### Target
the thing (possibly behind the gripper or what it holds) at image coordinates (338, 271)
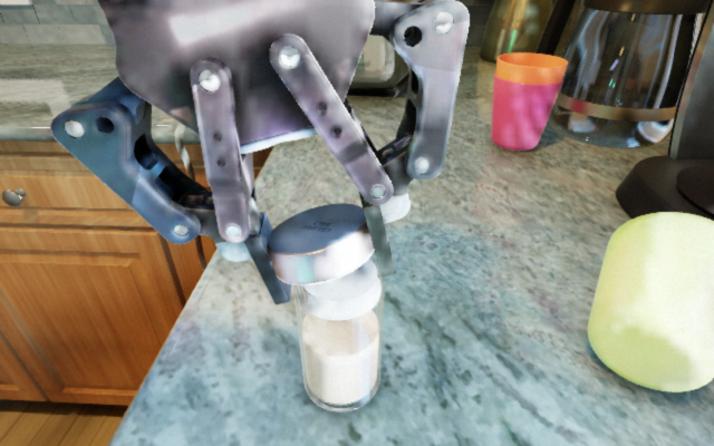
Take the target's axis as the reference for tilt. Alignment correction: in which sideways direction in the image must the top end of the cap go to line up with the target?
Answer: Right
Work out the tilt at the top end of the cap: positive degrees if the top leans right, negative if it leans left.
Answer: -13°
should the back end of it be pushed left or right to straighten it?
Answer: right
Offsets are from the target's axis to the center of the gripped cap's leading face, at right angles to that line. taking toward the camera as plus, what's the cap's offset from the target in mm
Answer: +5.6 mm
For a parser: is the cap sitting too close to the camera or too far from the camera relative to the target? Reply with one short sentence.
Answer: It is too close to the camera.
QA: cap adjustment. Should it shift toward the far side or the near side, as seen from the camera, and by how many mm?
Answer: Far side, 5.6 mm
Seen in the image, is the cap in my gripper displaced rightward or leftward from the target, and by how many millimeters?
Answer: Leftward, 5.8 mm
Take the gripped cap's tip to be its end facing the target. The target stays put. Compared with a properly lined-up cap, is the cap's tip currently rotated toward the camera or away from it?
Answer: The tip is rotated 8° toward the camera.
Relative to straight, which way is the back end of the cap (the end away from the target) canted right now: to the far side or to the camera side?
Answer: Far side
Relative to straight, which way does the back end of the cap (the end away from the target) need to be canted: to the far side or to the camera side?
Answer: Camera side
